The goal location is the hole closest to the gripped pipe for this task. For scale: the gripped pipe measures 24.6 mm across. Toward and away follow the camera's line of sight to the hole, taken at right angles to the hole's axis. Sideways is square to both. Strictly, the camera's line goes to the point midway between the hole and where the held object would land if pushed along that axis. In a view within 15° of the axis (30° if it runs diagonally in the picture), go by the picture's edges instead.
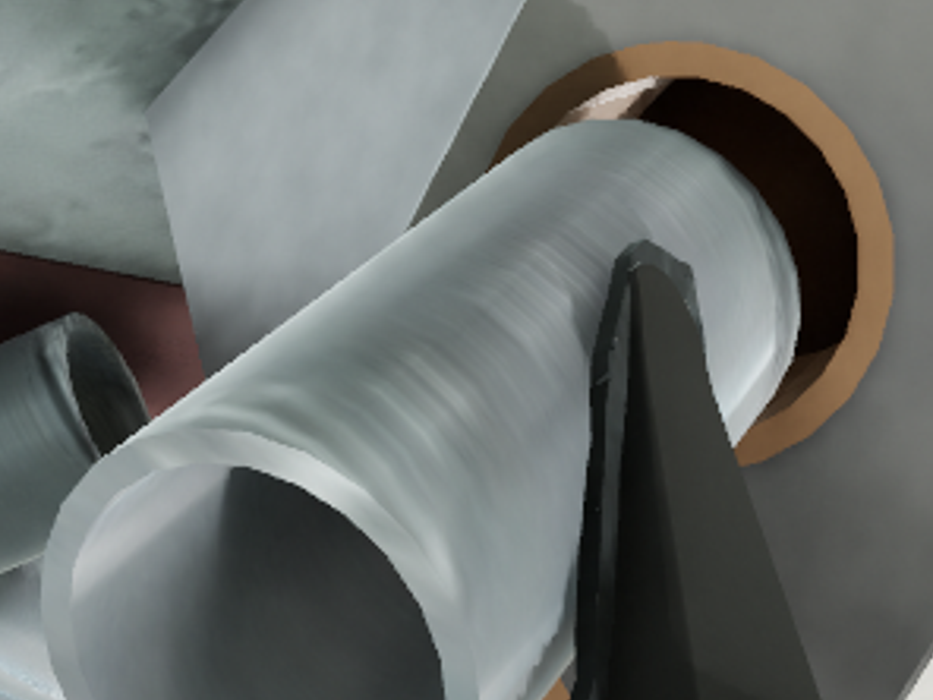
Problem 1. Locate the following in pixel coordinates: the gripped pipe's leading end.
(629, 288)
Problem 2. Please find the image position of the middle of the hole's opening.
(676, 259)
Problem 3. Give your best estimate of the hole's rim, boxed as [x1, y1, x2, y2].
[503, 76, 858, 439]
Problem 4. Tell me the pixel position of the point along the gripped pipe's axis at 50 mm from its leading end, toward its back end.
(283, 629)
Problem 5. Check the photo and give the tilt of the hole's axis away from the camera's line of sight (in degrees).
16°
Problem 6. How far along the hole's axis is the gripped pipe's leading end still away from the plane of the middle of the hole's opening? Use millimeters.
12.3 mm
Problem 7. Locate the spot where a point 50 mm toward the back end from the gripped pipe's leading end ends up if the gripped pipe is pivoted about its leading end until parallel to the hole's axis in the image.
(363, 451)
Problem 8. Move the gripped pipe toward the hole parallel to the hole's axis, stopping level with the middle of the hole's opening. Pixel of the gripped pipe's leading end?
(672, 262)
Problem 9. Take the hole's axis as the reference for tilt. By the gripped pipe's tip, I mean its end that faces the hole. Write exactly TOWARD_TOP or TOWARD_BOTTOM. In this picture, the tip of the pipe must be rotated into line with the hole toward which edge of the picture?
TOWARD_BOTTOM
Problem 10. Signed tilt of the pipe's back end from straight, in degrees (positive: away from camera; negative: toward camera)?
+11°
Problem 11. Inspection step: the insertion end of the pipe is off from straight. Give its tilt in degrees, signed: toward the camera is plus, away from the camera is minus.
11°
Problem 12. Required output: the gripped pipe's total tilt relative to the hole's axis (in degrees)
13°
